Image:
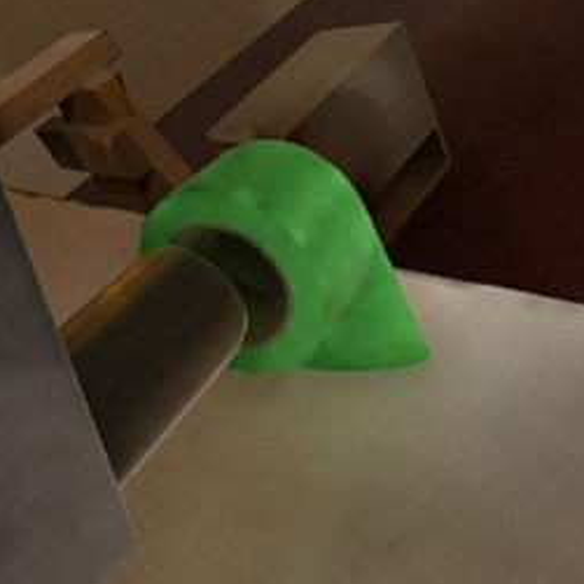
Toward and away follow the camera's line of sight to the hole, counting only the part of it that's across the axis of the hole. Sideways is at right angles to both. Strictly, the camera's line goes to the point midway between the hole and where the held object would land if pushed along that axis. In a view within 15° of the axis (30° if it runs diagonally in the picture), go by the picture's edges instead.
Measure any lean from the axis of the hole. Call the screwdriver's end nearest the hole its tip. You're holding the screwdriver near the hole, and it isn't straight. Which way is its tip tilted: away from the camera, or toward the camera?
toward
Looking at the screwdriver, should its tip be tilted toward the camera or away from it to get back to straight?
away
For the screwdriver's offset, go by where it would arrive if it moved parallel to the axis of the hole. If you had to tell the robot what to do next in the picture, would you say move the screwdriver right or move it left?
I'd say move it right.
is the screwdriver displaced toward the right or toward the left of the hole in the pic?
toward the left
